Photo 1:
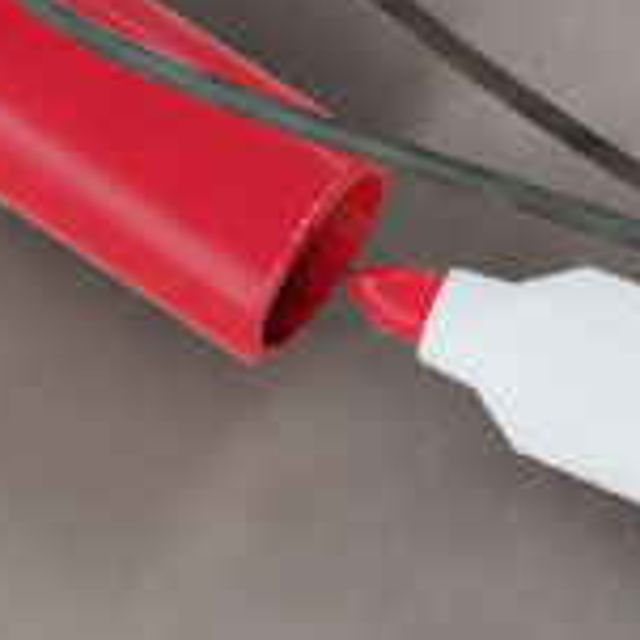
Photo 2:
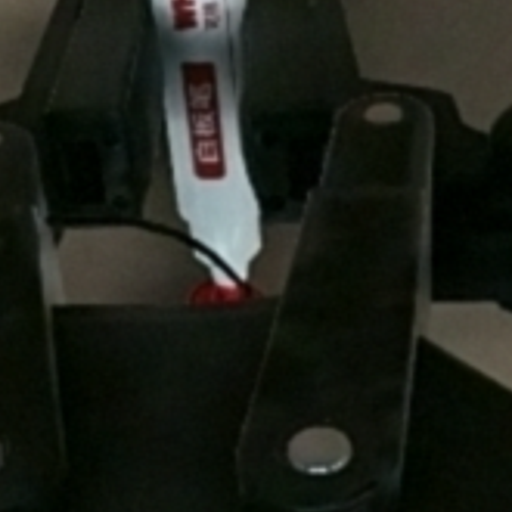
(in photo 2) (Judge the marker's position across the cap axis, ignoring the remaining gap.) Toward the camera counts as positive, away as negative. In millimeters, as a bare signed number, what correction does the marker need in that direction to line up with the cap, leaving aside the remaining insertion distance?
-1.7
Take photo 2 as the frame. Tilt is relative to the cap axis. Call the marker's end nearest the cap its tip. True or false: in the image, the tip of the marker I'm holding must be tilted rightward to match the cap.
False
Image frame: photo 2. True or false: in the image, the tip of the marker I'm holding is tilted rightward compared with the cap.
True
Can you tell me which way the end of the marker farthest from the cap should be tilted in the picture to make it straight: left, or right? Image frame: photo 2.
Right
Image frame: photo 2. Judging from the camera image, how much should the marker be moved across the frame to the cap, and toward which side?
0.6 mm toward the left
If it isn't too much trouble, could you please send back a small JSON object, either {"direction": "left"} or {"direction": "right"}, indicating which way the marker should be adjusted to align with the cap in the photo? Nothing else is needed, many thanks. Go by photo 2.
{"direction": "left"}
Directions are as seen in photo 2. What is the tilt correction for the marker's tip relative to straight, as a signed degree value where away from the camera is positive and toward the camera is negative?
-2°
